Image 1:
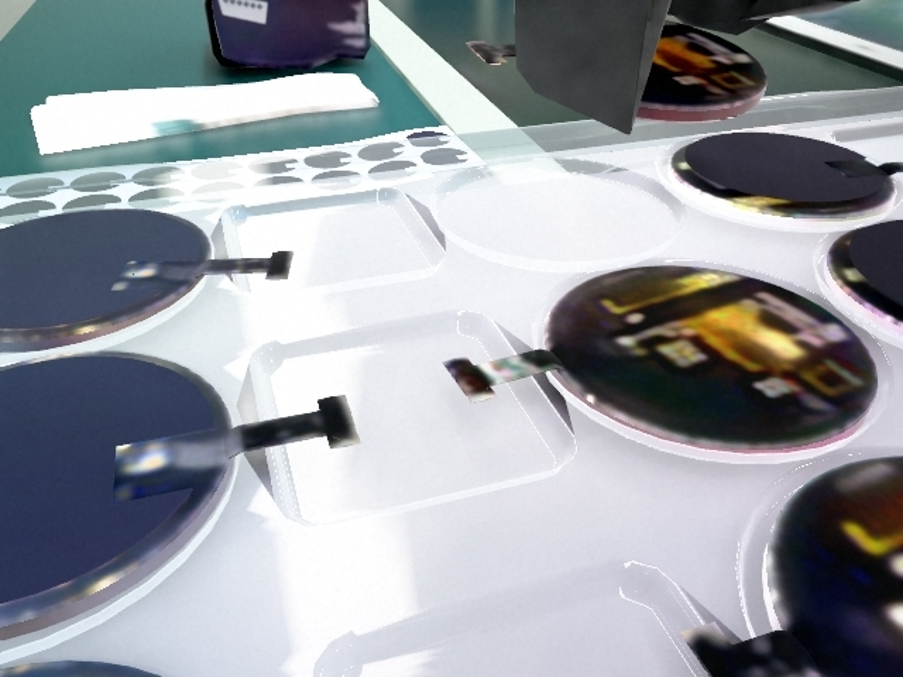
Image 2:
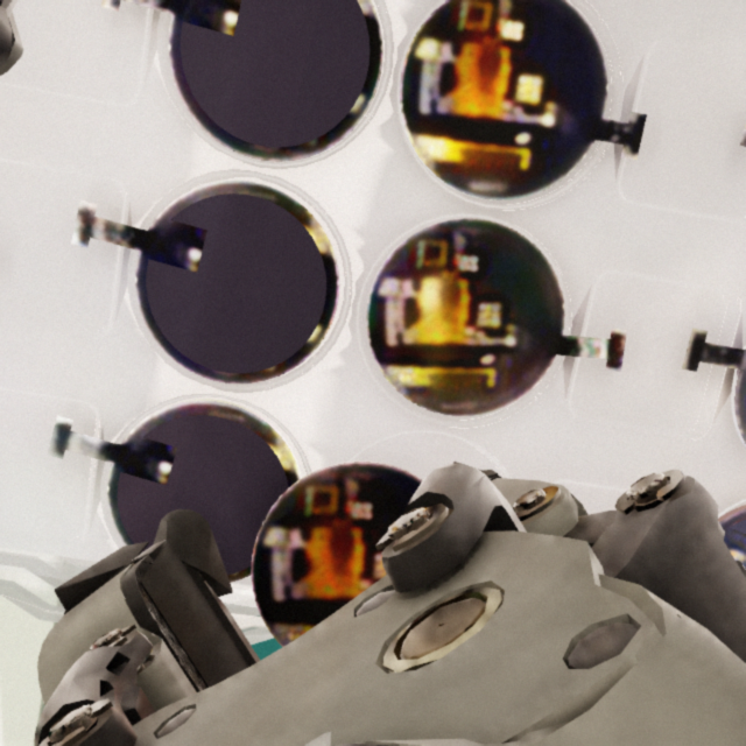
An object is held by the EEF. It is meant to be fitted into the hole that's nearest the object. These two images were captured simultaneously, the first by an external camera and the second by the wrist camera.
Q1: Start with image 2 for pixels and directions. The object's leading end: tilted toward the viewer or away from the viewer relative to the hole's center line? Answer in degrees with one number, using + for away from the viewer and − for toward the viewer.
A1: 9
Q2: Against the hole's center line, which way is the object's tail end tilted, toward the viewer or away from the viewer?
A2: toward
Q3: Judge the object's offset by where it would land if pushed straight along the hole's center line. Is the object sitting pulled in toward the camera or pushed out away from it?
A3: Pulled in toward the camera, 3.6 mm.
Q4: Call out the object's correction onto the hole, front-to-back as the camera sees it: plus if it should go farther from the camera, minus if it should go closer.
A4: +3.6 mm
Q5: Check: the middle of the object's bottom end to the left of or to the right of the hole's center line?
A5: left
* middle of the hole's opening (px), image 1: (556, 202)
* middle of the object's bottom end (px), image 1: (637, 69)
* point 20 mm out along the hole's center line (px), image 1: (564, 100)
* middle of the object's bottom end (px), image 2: (361, 567)
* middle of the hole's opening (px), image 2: (421, 530)
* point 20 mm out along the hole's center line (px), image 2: (430, 565)
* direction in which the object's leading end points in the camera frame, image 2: [-0.02, -0.04, 1.00]
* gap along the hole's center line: 23.9 mm
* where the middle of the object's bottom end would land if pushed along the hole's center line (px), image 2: (358, 525)
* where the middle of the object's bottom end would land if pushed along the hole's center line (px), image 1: (621, 190)
